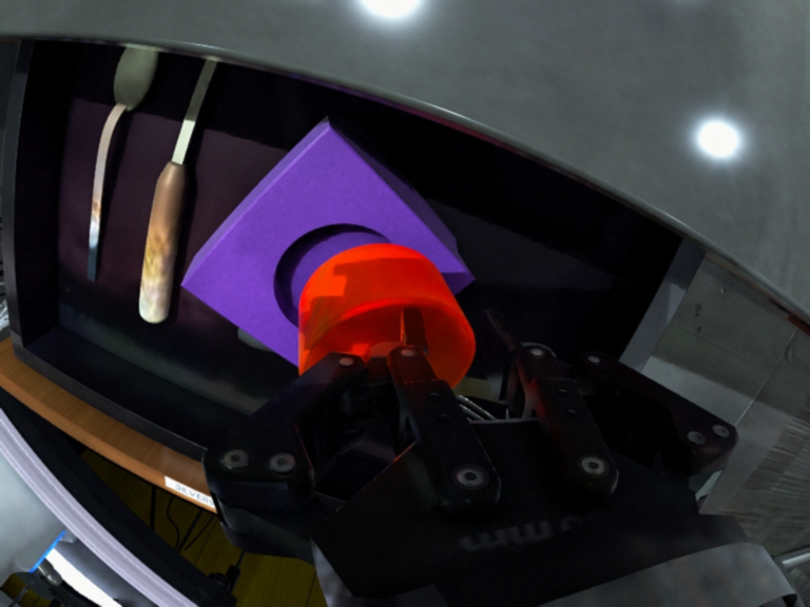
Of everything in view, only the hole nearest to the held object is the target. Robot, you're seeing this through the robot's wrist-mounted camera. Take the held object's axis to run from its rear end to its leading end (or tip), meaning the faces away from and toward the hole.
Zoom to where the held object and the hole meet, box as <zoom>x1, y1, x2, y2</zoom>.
<zoom>190, 130, 510, 450</zoom>
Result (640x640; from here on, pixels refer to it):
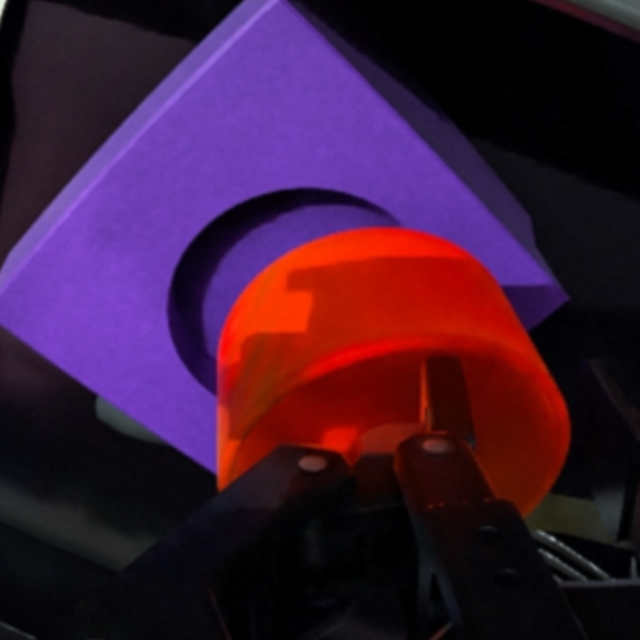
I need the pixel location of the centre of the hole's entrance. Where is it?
(302, 313)
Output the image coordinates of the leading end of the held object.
(364, 346)
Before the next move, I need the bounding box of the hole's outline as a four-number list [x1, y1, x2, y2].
[167, 187, 434, 419]
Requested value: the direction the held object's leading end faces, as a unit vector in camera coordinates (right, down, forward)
[-0.23, -0.65, 0.73]
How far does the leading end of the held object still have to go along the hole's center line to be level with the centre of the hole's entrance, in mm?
24.4 mm
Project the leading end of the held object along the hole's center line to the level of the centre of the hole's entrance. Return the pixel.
(349, 284)
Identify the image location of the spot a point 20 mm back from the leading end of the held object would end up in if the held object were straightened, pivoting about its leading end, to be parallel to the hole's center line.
(379, 409)
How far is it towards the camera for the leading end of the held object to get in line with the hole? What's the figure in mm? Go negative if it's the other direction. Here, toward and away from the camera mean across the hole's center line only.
-5.1
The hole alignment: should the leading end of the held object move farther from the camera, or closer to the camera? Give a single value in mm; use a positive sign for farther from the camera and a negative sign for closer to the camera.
5.1
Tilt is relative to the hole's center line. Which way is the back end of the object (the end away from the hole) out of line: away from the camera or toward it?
Away from the camera
